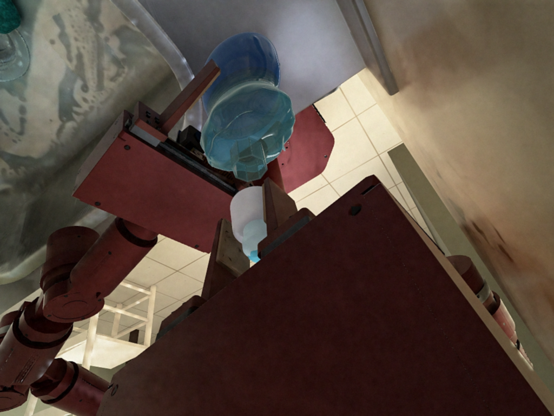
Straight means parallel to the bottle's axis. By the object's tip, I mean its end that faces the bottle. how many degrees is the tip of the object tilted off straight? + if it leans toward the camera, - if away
-9°
